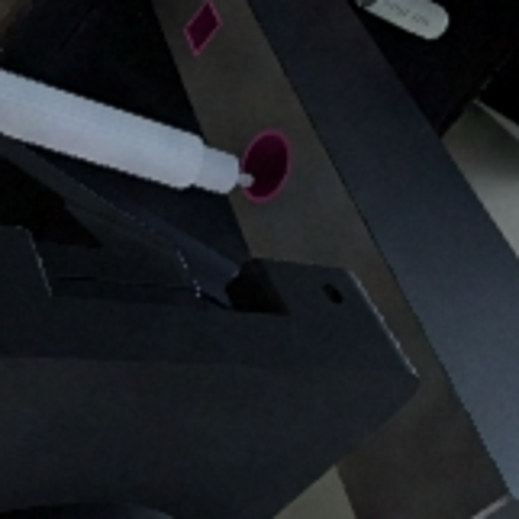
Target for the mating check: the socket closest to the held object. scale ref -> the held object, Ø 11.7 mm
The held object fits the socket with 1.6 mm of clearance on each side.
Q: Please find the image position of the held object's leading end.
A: x=251, y=182
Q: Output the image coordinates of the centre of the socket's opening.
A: x=264, y=165
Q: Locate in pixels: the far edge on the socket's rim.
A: x=245, y=159
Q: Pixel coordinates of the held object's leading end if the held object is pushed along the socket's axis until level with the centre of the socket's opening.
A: x=264, y=186
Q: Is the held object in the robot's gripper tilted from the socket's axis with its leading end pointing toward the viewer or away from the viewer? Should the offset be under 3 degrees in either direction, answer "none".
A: none
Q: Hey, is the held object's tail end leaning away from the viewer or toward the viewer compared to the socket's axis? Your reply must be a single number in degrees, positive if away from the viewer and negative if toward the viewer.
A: 1
